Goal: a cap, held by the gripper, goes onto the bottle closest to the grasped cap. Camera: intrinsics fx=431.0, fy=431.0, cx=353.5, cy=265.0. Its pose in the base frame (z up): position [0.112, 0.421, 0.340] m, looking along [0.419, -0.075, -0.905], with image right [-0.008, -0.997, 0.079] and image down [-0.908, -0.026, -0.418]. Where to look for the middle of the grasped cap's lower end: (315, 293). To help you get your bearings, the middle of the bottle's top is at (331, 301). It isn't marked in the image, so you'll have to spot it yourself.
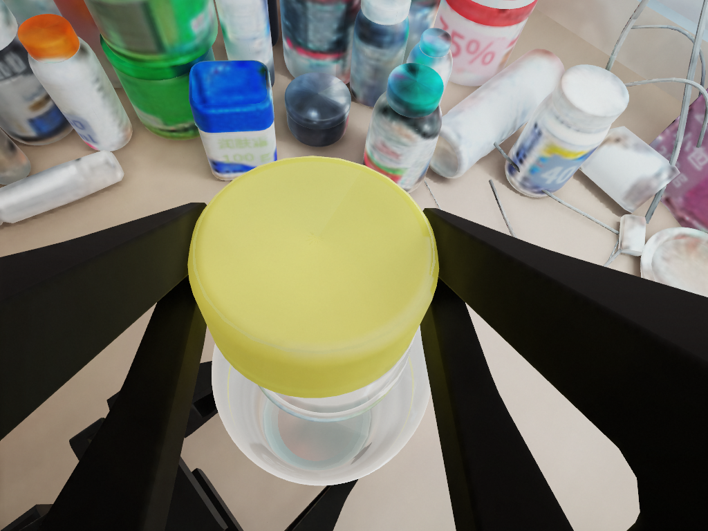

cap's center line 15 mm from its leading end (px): (316, 250)
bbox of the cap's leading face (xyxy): [206, 212, 419, 399]
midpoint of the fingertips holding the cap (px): (316, 234)
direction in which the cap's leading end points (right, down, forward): [-0.09, 0.55, 0.83]
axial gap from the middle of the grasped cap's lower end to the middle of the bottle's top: 4 mm
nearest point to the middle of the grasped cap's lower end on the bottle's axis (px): (332, 294)
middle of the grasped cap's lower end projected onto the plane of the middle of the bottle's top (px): (315, 301)
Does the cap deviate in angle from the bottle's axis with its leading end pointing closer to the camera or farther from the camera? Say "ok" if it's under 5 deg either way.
closer
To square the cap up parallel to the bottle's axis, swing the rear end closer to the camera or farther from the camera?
closer
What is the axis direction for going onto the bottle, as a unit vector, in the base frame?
[0.00, 0.00, -1.00]
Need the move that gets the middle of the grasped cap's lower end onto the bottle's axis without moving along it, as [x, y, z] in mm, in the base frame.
[0.0, -3.3, 0.0]
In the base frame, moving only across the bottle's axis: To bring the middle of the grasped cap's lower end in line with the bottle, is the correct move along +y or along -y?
-y
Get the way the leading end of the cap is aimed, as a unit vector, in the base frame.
[-0.15, 0.01, -0.99]
